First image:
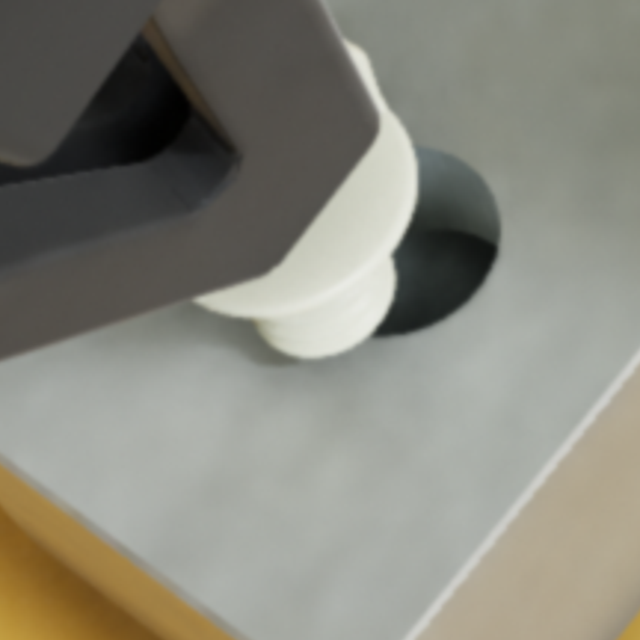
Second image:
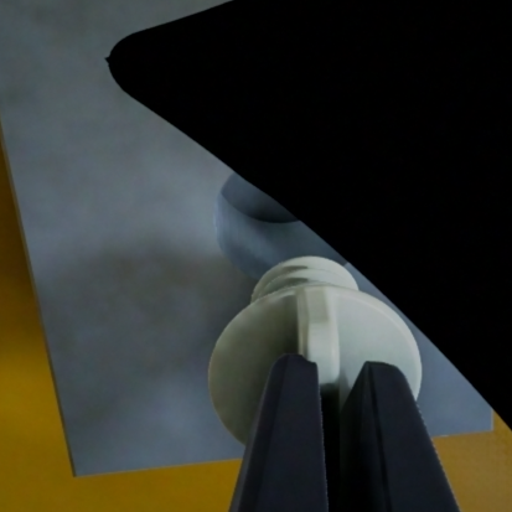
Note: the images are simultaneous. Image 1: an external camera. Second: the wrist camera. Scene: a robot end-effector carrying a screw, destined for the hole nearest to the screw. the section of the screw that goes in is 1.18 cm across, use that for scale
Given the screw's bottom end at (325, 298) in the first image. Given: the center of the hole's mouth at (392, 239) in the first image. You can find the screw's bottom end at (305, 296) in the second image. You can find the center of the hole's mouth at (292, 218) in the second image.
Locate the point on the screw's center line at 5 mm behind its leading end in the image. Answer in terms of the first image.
(310, 265)
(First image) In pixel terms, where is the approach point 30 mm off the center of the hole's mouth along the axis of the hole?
(300, 34)
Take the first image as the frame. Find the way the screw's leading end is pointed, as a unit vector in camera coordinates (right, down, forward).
[0.34, 0.44, 0.83]
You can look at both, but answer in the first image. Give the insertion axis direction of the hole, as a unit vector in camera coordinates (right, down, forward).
[0.35, 0.40, 0.85]
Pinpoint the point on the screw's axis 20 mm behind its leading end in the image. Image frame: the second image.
(321, 411)
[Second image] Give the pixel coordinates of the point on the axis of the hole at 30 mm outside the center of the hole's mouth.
(322, 396)
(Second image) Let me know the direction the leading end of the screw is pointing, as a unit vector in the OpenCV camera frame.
[-0.05, -0.39, 0.92]
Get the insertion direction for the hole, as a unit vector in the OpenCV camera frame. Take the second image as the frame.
[-0.07, -0.42, 0.90]
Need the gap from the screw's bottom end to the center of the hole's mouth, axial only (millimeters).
4 mm
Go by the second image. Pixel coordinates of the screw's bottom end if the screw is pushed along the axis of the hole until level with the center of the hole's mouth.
(302, 279)
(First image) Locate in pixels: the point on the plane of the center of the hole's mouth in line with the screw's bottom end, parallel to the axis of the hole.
(335, 318)
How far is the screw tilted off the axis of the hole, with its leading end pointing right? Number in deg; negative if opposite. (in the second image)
1
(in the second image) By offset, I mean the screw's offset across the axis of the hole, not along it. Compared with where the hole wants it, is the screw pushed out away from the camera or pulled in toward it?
Pushed out
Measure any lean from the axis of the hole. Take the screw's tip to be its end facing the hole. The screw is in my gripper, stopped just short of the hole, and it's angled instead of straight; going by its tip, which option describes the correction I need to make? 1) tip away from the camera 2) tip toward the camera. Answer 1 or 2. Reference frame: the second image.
2
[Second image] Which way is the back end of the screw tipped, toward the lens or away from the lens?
Toward the lens
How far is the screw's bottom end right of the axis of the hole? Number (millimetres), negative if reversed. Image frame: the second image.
0
